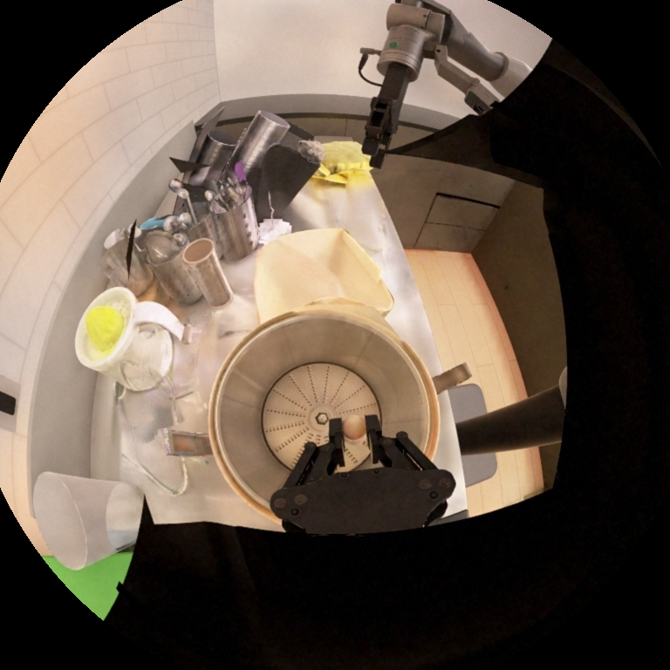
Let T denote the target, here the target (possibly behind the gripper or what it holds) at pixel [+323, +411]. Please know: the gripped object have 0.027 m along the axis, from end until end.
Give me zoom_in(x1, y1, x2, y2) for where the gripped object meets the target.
zoom_in(150, 280, 540, 670)
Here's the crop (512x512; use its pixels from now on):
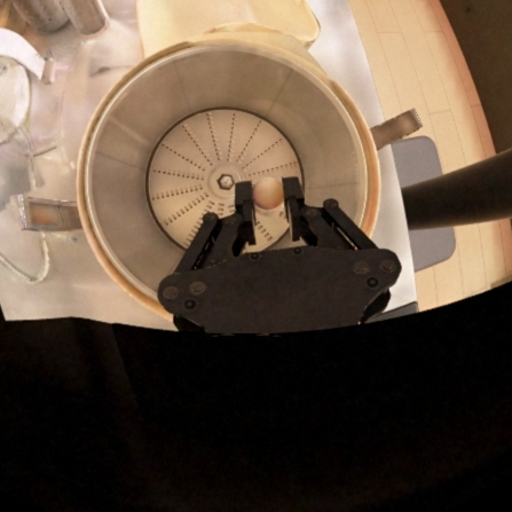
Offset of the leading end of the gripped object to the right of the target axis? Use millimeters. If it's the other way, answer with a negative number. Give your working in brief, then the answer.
Leading end at (266, 199), target at (228, 172)
Gap along the axis ≈ 1.9 mm
Pushed straight in, it lands at (266, 199)
Its miss has a component of 37.9 px right
Scale that way ≈ 1.66 px/mm
Offset = 37.9 / 1.66 = 22.8 mm
So: 22.8
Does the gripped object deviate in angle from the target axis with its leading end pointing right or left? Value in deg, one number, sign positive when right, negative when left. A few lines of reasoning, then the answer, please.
Leading end at (266, 199)
20 mm back along its center line: (267, 194)
If it were straight, that would be at (272, 196)
The difference has a component of 4.2 px left
At about 1.84 px/mm, that's 4.2 / 1.84 = 2.3 mm
Its top leans asin(2.3 / 20) = 7° that way, so its leading end points right
So: 7
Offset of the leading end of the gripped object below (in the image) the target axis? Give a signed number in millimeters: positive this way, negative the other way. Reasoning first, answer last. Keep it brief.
Leading end at (266, 199), target at (228, 172)
Gap along the axis ≈ 1.9 mm
Pushed straight in, it lands at (266, 199)
Its miss has a component of 26.3 px toward the bottom of the picture
Scale that way ≈ 1.62 px/mm
Offset = 26.3 / 1.62 = 16.2 mm
So: 16.2
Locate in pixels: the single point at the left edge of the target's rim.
(87, 163)
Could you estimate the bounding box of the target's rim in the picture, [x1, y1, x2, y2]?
[87, 46, 364, 315]
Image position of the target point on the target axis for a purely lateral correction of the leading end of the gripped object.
(228, 172)
